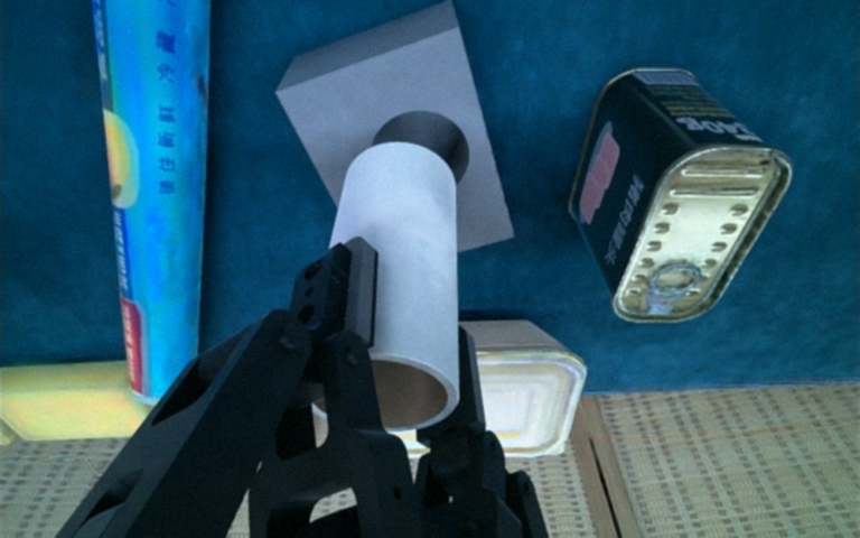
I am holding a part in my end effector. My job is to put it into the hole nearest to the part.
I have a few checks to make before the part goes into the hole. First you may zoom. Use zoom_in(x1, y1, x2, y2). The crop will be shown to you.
zoom_in(180, 0, 660, 480)
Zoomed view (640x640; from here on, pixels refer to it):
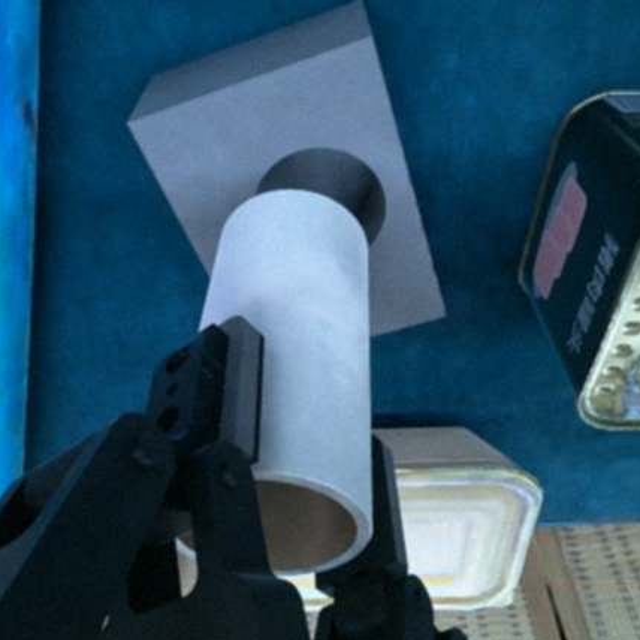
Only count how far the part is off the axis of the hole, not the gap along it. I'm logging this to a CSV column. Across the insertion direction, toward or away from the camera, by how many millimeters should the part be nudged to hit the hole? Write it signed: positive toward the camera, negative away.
-2.8
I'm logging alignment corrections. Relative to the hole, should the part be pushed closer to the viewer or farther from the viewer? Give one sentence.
It should be pushed farther from the viewer.
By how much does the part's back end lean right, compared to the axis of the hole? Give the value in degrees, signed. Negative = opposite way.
-3
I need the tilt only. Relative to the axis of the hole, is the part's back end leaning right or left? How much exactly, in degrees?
left, 3 degrees
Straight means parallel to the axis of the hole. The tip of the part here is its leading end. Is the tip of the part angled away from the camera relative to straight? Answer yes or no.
no
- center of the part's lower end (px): [294, 252]
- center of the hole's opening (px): [319, 211]
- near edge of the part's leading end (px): [291, 188]
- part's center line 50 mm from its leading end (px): [281, 370]
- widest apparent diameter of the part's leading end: 147 px
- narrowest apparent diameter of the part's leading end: 116 px
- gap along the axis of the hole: 32.8 mm
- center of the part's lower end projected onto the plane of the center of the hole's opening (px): [295, 204]
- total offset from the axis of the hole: 9.2 mm
